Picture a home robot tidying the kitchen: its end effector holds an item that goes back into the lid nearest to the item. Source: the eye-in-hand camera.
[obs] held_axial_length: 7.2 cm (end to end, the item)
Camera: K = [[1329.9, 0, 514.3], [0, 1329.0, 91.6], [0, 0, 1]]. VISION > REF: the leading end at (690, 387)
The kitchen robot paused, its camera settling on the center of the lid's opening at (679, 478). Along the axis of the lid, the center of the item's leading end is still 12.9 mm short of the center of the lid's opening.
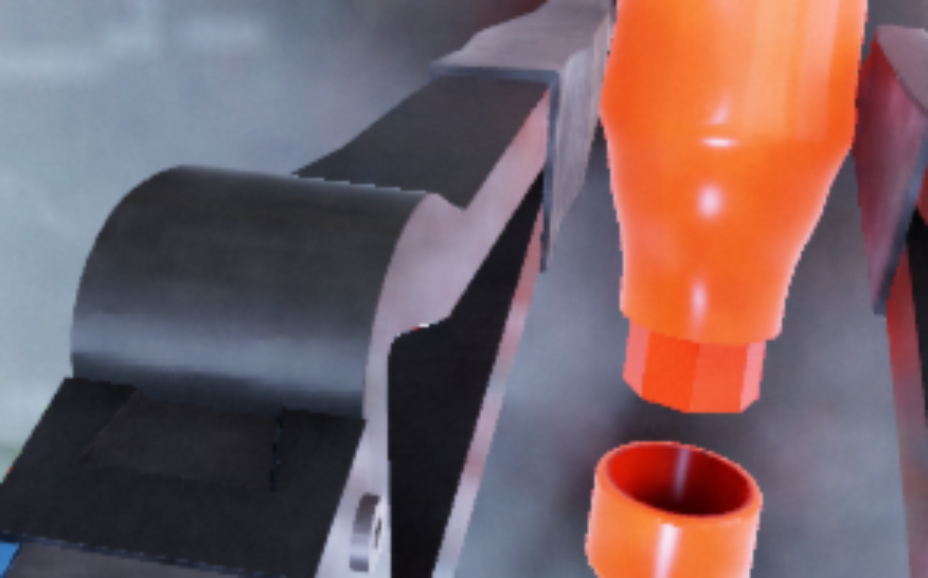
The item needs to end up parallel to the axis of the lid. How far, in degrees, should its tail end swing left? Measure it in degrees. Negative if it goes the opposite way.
-1
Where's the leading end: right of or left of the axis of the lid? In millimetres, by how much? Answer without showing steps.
0 mm
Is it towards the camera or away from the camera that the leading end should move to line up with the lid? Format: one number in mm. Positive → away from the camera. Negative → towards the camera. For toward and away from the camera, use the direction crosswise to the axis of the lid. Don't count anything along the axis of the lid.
2
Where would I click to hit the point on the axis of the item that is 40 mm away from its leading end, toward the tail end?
(733, 57)
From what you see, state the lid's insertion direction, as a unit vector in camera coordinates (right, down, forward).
[-0.12, 0.97, 0.20]
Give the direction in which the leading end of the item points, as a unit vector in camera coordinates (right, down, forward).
[-0.10, 0.98, 0.17]
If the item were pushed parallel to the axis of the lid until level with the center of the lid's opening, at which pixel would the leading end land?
(675, 486)
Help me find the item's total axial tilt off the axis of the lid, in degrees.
2 degrees
